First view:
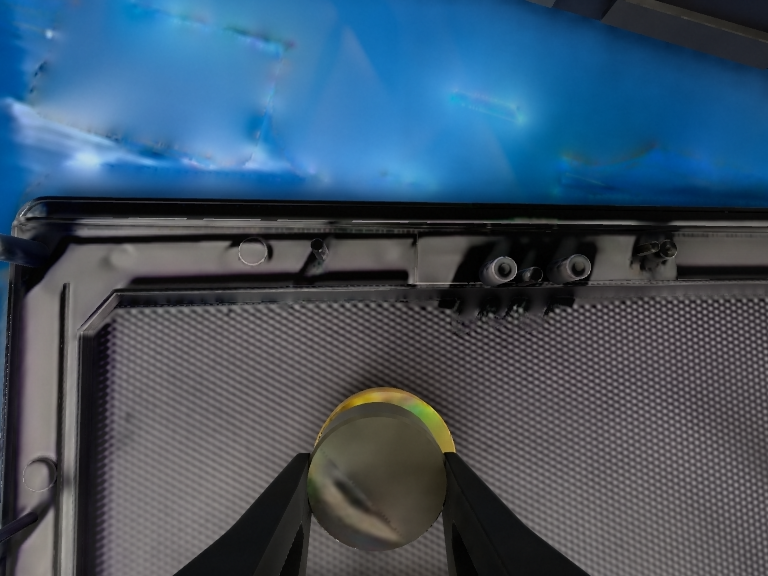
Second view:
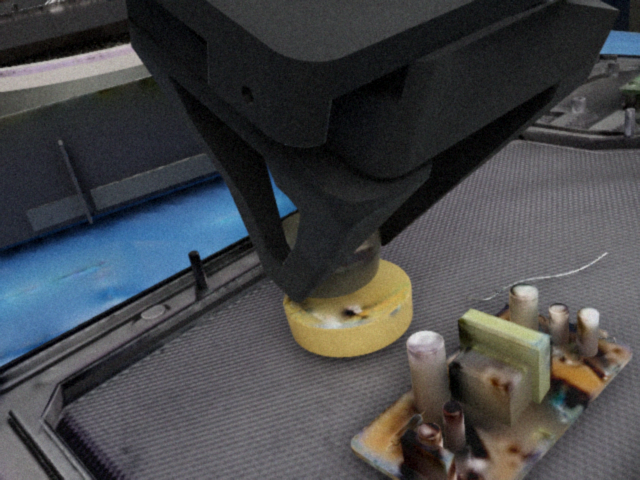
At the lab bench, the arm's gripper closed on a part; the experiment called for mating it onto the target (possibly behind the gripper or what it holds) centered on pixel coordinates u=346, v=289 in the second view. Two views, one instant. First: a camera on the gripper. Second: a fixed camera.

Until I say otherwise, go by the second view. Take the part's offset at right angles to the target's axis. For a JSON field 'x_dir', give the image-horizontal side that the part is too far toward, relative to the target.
left
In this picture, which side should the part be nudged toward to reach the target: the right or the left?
It should be nudged toward the right.
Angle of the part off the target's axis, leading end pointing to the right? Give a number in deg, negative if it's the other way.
-4
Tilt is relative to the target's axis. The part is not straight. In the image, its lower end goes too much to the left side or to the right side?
left
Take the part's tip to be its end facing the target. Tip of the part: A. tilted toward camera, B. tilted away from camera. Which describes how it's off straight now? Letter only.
B
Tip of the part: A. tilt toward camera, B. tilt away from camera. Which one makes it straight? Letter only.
A
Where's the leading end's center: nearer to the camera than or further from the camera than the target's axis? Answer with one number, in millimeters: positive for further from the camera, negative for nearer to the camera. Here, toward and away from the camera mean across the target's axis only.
1.1
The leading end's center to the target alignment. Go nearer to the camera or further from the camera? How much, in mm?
1.1 mm nearer
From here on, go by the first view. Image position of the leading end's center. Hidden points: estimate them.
[376, 463]
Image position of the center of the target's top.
[385, 464]
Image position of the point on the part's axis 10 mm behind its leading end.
[377, 484]
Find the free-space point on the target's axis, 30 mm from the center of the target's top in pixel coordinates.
[393, 513]
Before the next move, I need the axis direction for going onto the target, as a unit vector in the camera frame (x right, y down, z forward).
[-0.05, 0.08, 1.00]
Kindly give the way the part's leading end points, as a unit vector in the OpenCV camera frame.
[-0.03, -0.08, 1.00]
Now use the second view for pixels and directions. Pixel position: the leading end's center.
[327, 263]
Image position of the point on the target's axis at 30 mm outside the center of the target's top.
[329, 200]
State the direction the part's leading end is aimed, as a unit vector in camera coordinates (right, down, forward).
[0.09, 0.80, 0.59]
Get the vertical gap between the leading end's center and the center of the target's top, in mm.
9.4
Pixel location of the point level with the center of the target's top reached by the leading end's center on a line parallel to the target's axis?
[332, 290]
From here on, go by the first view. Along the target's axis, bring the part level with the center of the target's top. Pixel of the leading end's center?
[375, 452]
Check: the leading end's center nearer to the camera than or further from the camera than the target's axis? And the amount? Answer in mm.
3.7 mm nearer
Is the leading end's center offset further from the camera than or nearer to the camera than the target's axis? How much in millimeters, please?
3.7 mm nearer
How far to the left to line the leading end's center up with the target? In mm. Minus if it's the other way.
-2.1
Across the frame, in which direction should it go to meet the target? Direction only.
right
